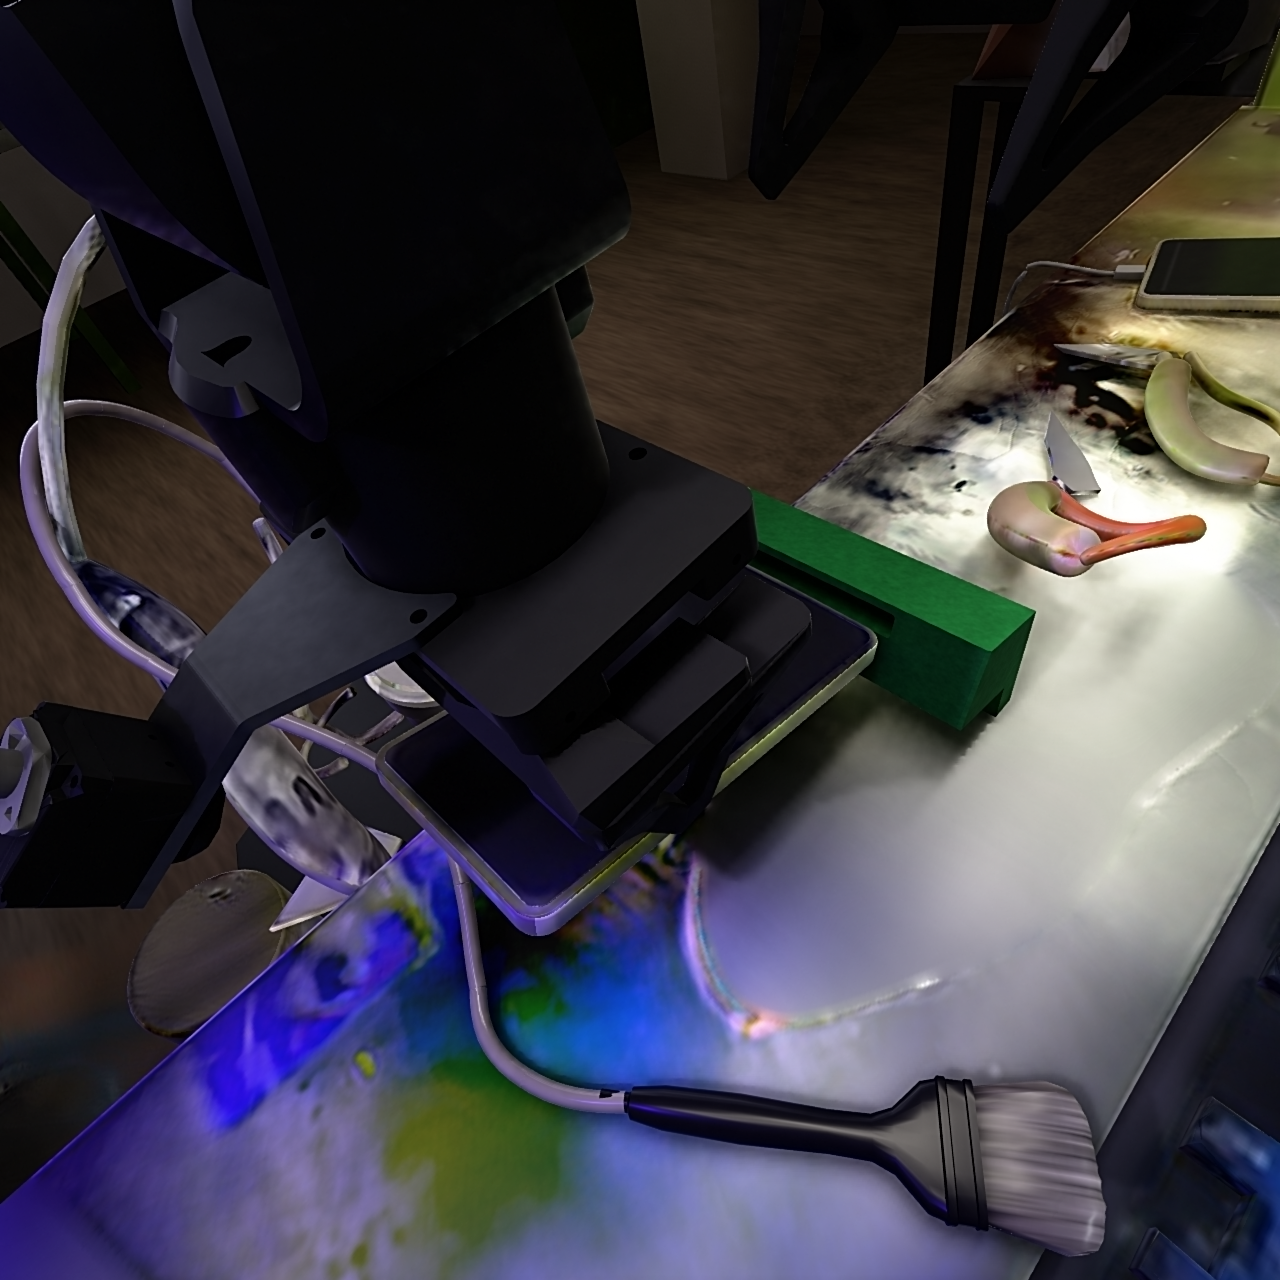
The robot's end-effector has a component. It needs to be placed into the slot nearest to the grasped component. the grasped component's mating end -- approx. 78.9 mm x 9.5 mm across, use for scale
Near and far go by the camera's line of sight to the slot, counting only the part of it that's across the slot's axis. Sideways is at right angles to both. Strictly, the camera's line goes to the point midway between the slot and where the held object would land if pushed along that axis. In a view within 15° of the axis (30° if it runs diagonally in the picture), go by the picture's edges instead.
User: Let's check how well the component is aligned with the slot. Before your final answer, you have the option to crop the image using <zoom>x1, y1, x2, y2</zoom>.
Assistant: <zoom>290, 300, 1080, 1090</zoom>
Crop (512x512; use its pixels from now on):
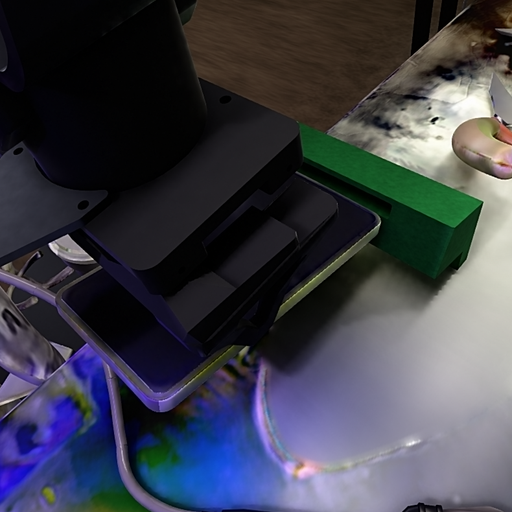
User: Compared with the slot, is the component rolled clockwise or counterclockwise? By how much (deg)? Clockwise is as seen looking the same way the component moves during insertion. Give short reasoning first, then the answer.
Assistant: Across its leading end, its midline runs from (283, 169) to (379, 220)
Matched to the slot, that would run from (283, 170) to (379, 219)
So it's rolled about 1° clockwise
=> clockwise, 1 degree
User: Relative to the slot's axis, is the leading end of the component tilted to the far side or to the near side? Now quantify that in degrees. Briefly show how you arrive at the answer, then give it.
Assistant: If it were straight, the component would be seen about 44° from end-on
It's seen about 46° from end-on
Its back end leans 46 - 44 = 2° to the far side, so its leading end points to the near side
=> near side, 2 degrees
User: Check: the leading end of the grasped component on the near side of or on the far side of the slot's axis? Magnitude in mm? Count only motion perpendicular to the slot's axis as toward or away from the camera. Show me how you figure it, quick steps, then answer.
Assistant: Leading end at (328, 193), slot at (331, 183)
Gap along the axis ≈ 1.9 mm
Pushed straight in, it lands at (330, 192)
Its miss has a component of 5.7 px to the far side
Scale that way ≈ 1.25 px/mm
Offset = 5.7 / 1.25 = 4.6 mm
=> far side, 4.6 mm
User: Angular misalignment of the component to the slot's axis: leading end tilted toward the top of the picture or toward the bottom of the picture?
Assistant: up
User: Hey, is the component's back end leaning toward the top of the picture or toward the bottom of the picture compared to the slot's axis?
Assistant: down
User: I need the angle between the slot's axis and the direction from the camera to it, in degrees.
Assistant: 43 degrees
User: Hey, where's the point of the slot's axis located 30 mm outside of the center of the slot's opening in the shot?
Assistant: (299, 202)
